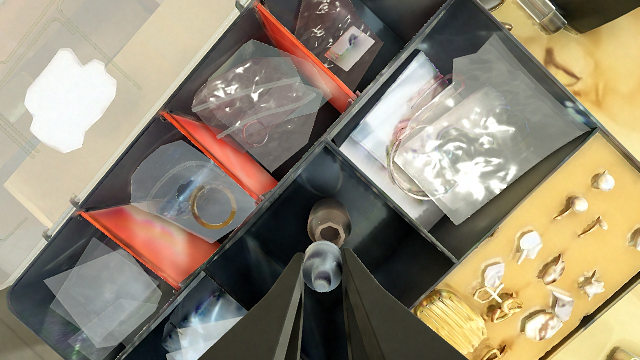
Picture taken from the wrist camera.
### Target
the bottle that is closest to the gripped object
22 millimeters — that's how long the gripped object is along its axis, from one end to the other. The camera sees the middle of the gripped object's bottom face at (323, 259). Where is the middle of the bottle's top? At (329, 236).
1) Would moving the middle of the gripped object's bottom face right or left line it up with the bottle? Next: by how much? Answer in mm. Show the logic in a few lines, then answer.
Leading end at (323, 259), bottle at (329, 236)
Gap along the axis ≈ 2.6 mm
Pushed straight on, it lands at (323, 257)
Its miss has a component of 5.2 px left
Scale that way ≈ 2.33 px/mm
Offset = 5.2 / 2.33 = 2.2 mm
So: right, 2.2 mm
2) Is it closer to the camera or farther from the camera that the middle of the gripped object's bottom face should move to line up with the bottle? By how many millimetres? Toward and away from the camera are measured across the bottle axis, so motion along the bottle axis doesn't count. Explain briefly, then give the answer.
Leading end at (323, 259), bottle at (329, 236)
Gap along the axis ≈ 2.6 mm
Pushed straight on, it lands at (323, 257)
Its miss has a component of 20.6 px farther from the camera
Scale that way ≈ 2.26 px/mm
Offset = 20.6 / 2.26 = 9.1 mm
So: closer, 9.1 mm
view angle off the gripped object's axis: 22°
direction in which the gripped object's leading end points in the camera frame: [0.04, -0.09, 1.00]
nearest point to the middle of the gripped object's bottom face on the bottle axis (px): (329, 238)
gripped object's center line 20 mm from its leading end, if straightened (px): (322, 282)
